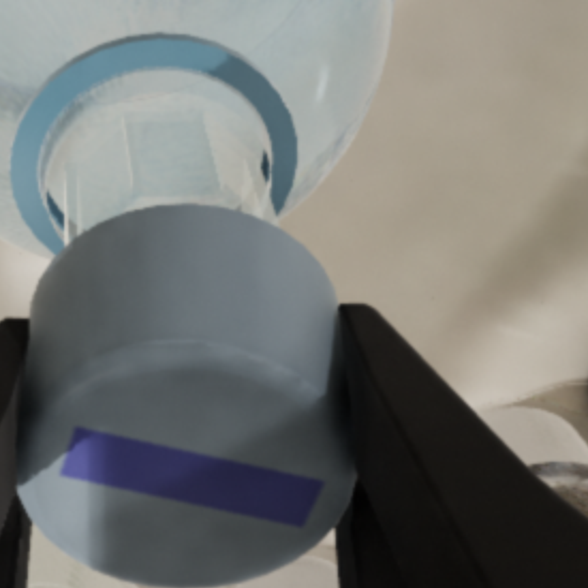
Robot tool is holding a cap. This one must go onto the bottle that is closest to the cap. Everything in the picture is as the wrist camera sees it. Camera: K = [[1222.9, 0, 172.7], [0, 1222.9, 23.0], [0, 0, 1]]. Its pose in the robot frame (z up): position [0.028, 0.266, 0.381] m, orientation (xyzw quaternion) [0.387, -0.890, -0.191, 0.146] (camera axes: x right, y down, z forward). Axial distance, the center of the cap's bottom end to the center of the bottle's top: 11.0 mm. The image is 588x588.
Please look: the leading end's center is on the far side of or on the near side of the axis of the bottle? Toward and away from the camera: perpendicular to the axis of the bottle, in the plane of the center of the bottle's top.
Near side

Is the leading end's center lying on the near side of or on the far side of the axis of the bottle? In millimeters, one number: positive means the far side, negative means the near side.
-2

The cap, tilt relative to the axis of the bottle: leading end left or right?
Right

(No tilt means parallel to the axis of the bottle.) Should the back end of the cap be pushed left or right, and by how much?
Right, 7°

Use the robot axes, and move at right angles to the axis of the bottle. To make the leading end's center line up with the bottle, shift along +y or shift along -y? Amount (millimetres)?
+y, 1 mm

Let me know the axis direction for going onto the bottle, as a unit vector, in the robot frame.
[0.00, 0.00, -1.00]

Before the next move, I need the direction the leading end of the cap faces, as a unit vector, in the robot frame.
[-0.07, -0.10, -0.99]
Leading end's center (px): (184, 330)
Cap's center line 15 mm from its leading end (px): (185, 458)
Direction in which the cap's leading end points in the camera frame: [0.01, -0.47, 0.88]
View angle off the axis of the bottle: 39°
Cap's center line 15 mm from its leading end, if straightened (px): (207, 455)
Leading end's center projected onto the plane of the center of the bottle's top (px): (171, 255)
